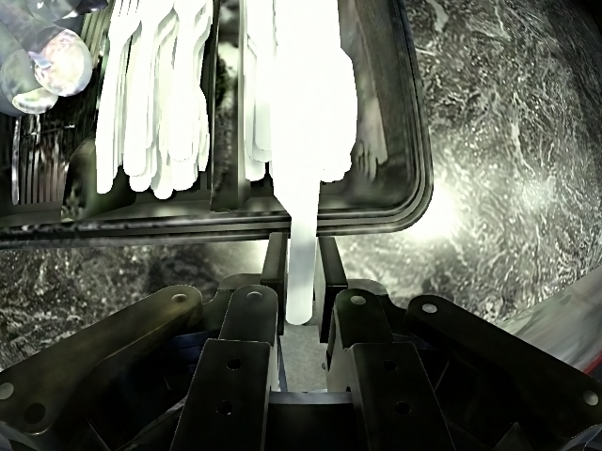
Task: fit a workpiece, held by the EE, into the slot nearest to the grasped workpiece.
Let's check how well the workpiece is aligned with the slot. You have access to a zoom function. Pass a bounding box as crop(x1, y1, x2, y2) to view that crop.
crop(230, 250, 350, 370)
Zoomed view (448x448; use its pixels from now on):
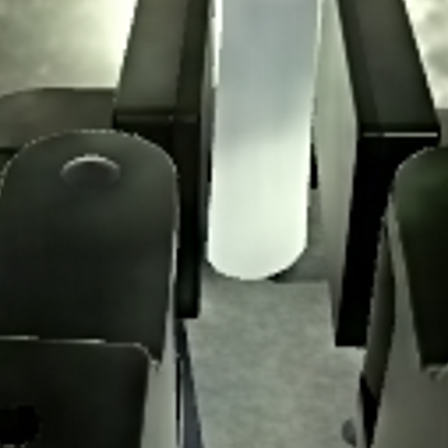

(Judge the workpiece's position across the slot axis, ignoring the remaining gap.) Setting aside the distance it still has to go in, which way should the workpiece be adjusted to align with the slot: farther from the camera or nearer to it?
Farther

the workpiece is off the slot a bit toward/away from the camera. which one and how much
toward, 2.2 mm

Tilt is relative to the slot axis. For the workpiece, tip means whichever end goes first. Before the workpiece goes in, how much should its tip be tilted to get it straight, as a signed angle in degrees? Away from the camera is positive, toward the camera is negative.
-5°

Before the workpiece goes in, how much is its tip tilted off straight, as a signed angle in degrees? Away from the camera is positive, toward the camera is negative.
+5°

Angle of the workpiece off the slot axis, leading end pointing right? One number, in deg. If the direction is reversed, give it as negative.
1
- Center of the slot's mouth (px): (320, 268)
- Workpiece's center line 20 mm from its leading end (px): (257, 187)
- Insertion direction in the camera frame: [-0.03, 0.83, 0.56]
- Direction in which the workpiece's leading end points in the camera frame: [-0.01, 0.77, 0.63]

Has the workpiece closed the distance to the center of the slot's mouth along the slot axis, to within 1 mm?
Yes
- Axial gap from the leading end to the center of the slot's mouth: 0.4 mm
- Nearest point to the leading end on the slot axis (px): (320, 266)
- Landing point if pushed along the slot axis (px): (256, 276)
